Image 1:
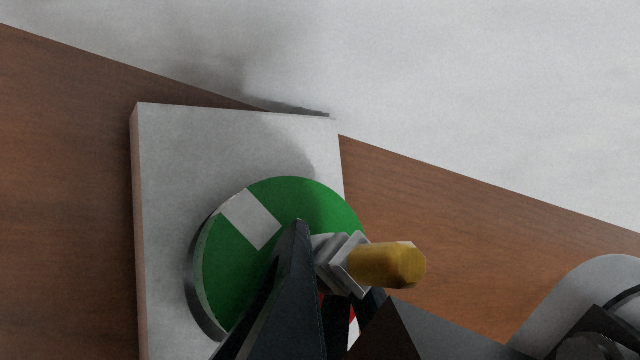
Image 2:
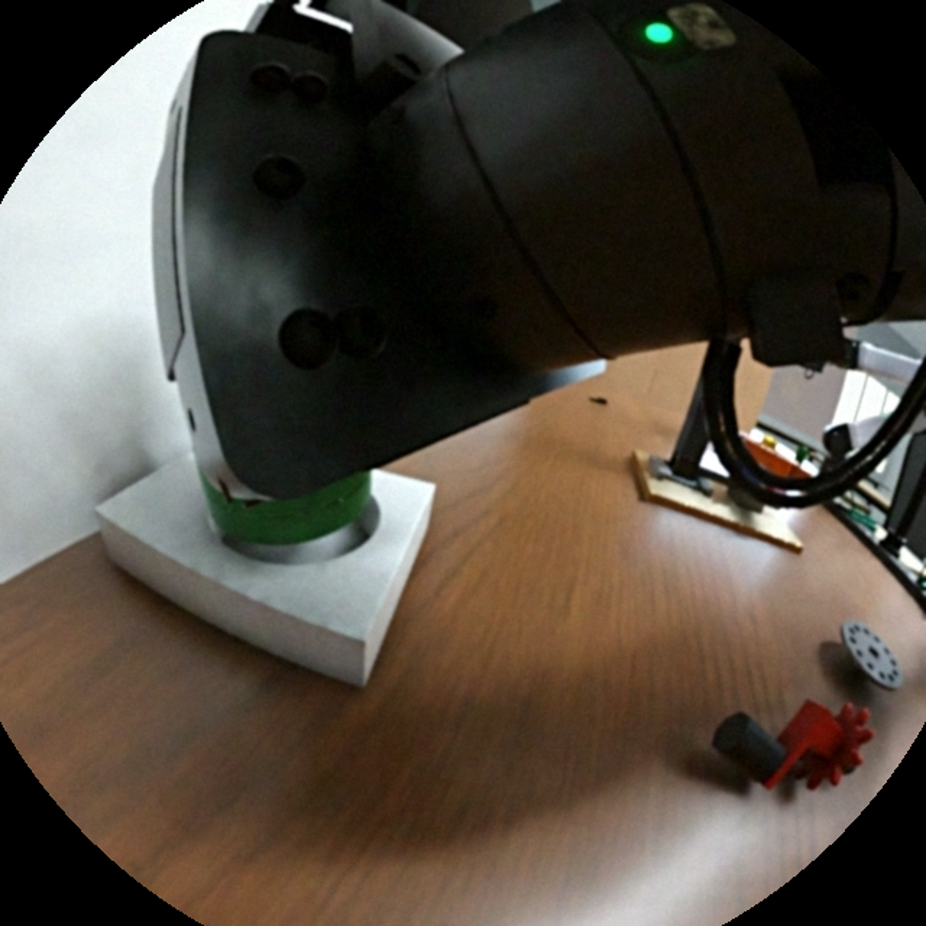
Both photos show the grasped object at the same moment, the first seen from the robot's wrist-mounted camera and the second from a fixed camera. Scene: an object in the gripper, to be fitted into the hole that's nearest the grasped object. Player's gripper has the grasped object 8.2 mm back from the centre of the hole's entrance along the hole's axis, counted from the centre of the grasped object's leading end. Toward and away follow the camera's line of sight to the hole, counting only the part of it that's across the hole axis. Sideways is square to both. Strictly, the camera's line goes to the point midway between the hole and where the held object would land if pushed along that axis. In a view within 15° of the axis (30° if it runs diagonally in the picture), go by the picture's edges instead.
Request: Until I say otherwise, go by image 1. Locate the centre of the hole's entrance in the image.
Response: x=263, y=270
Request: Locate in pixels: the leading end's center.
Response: x=272, y=262
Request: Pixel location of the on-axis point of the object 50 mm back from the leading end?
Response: x=316, y=263
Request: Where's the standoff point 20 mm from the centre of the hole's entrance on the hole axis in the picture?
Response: x=282, y=272
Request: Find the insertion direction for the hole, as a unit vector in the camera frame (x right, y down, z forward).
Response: [-0.53, 0.15, 0.83]
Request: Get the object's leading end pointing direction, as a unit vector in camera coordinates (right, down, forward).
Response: [-0.41, 0.18, 0.89]
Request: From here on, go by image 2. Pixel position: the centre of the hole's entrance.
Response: x=294, y=506
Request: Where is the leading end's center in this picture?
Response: x=288, y=485
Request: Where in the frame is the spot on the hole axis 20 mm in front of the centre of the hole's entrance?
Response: x=294, y=463
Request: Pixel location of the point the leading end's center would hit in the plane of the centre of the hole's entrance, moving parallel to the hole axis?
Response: x=288, y=502
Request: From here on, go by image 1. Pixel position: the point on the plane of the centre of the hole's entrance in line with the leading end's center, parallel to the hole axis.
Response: x=265, y=262
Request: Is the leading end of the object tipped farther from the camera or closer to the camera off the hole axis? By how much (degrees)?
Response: farther, 7.6°
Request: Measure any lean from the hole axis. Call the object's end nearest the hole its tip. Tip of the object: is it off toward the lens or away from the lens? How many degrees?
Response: Away from the lens, 7.6°
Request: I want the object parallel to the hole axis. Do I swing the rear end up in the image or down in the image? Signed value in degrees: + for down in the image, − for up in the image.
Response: +0.3
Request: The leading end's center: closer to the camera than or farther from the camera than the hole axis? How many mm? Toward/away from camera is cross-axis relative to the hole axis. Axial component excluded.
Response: farther, 0.5 mm
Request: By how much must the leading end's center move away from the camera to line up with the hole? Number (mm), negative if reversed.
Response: -0.5
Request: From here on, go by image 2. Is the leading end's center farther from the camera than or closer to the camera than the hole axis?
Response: farther
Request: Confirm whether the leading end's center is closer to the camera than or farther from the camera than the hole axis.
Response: farther
